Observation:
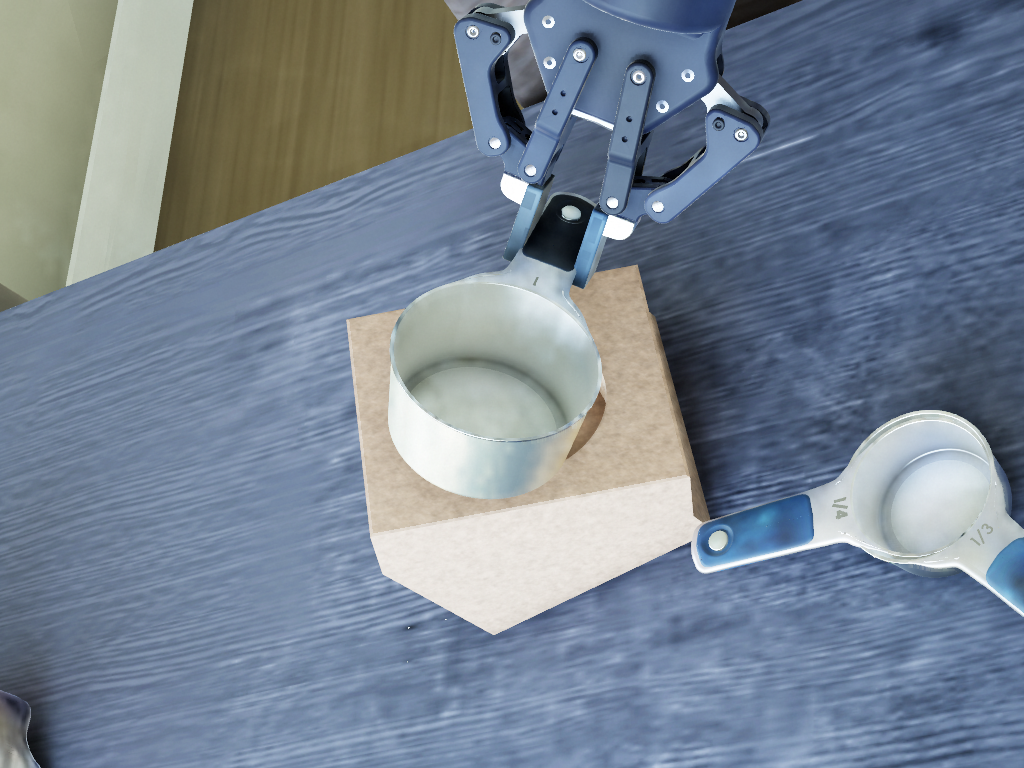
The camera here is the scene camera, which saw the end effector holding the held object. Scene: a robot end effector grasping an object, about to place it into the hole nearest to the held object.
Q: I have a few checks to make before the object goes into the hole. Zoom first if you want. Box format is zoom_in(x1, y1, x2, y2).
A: zoom_in(370, 280, 830, 740)
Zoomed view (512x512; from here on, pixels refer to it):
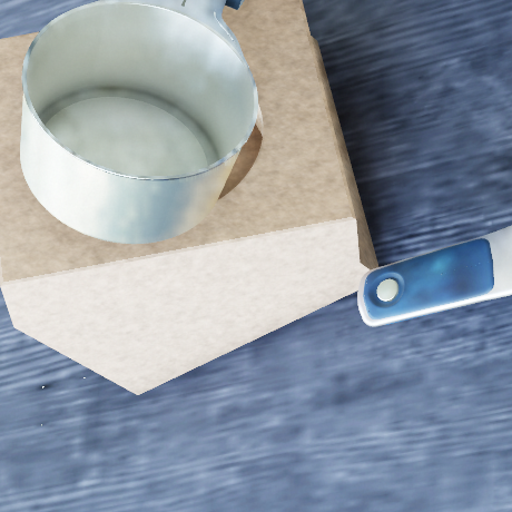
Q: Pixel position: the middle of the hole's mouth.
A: (159, 133)
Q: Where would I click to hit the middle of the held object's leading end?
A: (121, 164)
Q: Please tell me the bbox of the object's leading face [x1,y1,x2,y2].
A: [20, 87, 221, 246]
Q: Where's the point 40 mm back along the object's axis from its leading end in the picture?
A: (138, 95)
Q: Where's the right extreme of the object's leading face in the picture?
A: (220, 161)
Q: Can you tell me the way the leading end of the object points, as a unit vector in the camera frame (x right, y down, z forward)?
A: [-0.17, 0.65, 0.74]
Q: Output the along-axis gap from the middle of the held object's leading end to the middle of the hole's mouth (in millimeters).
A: 24.6 mm
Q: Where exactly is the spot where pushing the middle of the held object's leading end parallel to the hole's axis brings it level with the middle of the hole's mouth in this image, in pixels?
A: (130, 201)
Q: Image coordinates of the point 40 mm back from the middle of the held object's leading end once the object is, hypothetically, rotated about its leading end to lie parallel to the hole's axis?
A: (106, 99)
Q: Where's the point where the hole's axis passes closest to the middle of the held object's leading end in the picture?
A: (151, 95)
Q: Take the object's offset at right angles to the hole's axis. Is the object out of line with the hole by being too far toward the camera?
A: Yes
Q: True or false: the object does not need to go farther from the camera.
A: False
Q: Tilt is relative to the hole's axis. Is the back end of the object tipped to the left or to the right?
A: right
